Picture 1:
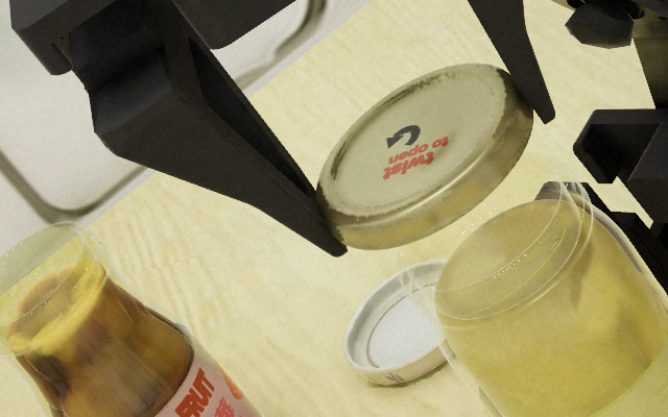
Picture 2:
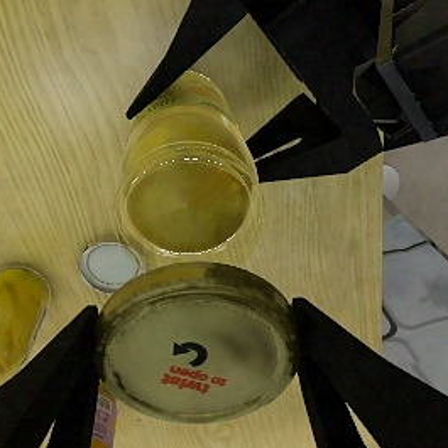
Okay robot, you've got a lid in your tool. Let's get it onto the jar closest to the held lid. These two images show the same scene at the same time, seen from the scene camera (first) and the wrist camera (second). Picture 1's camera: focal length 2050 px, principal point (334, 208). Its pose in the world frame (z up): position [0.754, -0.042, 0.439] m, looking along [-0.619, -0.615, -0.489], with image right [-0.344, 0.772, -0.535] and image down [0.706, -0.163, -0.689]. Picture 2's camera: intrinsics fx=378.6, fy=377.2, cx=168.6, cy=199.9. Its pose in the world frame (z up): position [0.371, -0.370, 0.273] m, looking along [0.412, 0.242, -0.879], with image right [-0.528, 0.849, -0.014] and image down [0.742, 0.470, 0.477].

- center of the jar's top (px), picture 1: (480, 221)
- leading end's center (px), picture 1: (430, 165)
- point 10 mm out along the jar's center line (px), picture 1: (459, 193)
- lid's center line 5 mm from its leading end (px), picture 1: (419, 150)
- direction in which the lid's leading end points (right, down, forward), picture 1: [0.53, 0.69, 0.49]
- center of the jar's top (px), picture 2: (189, 226)
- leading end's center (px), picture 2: (195, 339)
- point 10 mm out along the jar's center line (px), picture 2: (190, 243)
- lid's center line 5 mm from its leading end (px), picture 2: (196, 354)
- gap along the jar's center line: 31.6 mm
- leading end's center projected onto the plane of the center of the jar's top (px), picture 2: (191, 268)
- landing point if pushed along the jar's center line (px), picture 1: (497, 256)

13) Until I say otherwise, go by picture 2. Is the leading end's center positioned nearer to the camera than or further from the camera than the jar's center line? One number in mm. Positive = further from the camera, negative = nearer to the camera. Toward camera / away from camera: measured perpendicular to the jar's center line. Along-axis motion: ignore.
17.8

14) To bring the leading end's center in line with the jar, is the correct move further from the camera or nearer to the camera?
nearer

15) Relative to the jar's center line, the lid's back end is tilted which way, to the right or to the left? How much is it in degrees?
0°

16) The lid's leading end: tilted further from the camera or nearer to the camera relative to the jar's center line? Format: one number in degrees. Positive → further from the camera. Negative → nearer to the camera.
0
